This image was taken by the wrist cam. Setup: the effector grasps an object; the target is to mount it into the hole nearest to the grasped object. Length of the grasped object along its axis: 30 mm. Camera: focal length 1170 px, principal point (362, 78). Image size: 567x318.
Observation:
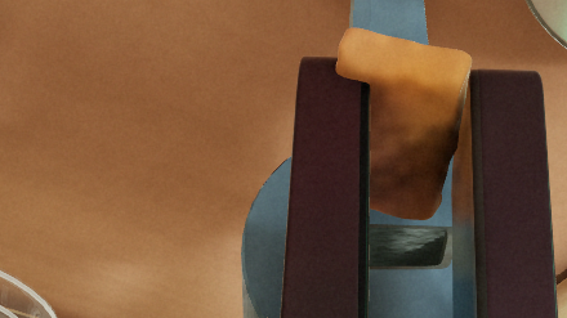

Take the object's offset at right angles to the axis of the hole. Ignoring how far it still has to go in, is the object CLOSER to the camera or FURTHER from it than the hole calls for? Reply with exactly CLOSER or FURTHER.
CLOSER

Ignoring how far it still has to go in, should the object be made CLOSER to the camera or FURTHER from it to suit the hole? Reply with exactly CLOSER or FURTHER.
FURTHER

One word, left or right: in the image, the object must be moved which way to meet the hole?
right

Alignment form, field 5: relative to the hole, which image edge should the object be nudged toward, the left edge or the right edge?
Right edge

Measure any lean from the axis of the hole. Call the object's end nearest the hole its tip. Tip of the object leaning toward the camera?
No
